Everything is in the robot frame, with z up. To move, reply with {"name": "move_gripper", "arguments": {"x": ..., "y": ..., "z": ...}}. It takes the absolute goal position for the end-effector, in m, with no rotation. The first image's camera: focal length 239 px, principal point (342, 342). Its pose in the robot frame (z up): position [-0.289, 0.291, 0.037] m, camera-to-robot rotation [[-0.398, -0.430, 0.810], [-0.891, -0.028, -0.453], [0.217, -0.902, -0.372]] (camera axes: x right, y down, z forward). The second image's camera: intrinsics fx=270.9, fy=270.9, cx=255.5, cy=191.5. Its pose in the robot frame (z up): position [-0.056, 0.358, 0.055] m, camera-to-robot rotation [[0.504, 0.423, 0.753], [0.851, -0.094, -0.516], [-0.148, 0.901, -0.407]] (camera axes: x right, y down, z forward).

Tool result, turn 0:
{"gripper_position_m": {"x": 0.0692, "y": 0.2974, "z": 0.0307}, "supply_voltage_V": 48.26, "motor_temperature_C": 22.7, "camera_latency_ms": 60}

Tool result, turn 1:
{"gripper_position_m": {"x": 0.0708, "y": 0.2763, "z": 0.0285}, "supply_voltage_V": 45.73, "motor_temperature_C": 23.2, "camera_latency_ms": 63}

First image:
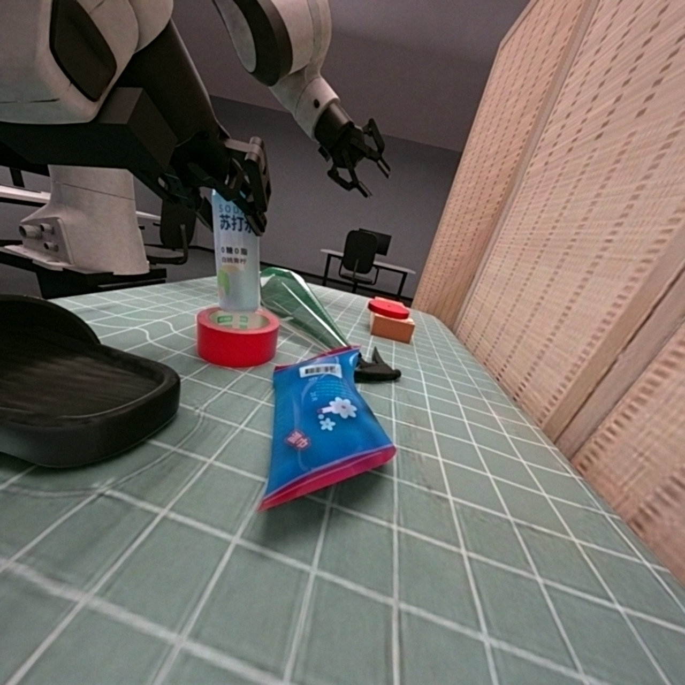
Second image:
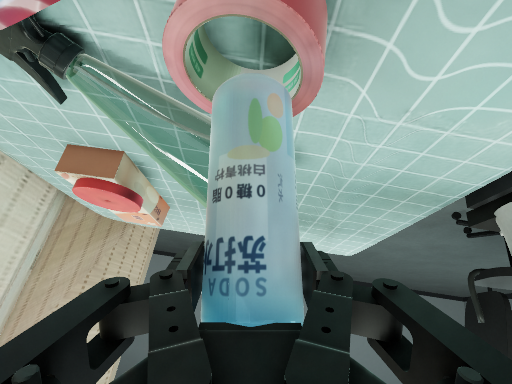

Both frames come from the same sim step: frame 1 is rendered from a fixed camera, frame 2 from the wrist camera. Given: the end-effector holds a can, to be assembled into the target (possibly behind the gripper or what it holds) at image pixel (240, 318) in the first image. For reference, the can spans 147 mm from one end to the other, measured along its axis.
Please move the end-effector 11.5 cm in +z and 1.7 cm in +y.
{"name": "move_gripper", "arguments": {"x": 0.0708, "y": 0.2933, "z": 0.1435}}
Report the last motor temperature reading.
23.2 C
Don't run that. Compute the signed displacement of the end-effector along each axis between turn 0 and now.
{"x": 0.0016, "y": -0.0211, "z": -0.0022}
